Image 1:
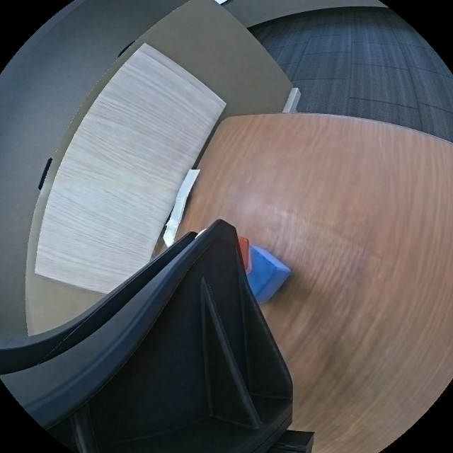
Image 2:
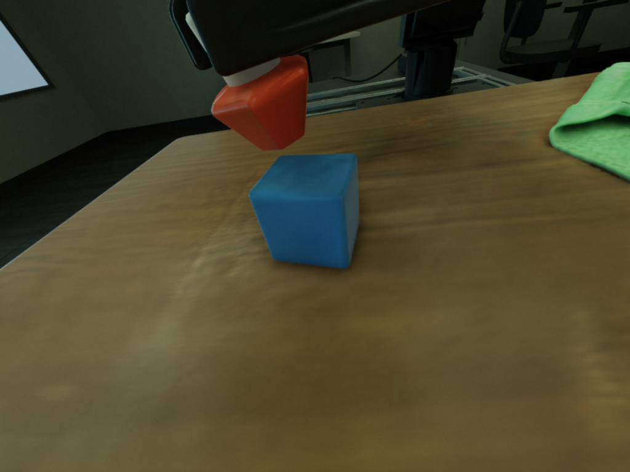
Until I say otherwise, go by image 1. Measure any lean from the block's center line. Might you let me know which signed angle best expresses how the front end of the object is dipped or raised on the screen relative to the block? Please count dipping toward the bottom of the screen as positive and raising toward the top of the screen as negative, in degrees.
+12°
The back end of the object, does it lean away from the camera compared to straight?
Yes
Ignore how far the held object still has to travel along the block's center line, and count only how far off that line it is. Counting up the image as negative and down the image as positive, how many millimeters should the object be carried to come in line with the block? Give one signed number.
+3.9 mm
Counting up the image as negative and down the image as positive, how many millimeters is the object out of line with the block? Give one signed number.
-3.9 mm
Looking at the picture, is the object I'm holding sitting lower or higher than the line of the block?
higher
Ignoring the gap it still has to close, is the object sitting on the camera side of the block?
Yes
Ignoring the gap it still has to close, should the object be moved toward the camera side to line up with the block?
No
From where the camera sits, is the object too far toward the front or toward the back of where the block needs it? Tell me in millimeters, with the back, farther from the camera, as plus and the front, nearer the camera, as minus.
-2.2 mm
